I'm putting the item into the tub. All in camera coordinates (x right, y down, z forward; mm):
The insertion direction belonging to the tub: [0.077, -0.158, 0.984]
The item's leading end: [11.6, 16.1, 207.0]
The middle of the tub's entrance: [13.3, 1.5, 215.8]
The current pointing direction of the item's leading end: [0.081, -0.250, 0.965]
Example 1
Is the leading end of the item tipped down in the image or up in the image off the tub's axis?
Up
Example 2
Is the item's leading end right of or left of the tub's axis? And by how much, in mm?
Left, 0.8 mm
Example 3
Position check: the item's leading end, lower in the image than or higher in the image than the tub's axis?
Lower
